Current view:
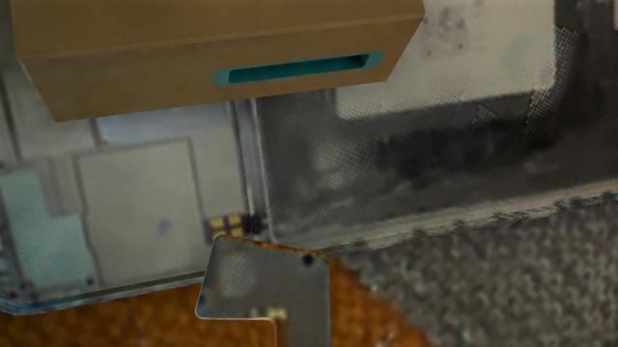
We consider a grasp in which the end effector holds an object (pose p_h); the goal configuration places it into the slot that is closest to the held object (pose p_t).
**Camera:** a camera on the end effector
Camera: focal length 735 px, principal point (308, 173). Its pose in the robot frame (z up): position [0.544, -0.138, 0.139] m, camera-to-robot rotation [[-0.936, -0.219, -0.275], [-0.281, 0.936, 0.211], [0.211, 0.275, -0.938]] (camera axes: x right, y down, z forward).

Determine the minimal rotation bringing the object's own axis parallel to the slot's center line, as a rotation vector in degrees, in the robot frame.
[1, -7, 11]
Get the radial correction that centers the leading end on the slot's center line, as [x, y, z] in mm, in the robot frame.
[-5.8, -5.4, 4.5]
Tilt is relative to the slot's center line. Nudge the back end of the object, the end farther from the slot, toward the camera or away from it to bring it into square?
Away from it
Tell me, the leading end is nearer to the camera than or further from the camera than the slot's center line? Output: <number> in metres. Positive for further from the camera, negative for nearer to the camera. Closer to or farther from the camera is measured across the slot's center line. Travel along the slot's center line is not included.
0.004
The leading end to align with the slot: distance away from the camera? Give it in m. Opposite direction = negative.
-0.004
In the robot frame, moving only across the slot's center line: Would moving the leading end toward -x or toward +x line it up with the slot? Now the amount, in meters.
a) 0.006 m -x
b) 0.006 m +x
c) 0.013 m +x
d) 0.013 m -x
a
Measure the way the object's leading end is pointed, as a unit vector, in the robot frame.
[0.10, -0.83, -0.55]
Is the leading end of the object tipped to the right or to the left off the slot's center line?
right
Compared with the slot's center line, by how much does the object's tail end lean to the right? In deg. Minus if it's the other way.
-12
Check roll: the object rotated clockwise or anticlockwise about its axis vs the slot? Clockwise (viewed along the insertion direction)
clockwise
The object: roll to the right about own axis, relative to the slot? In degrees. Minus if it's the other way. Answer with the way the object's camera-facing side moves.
6
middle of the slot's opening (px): (299, 68)
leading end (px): (268, 239)
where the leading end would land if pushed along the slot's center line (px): (241, 91)
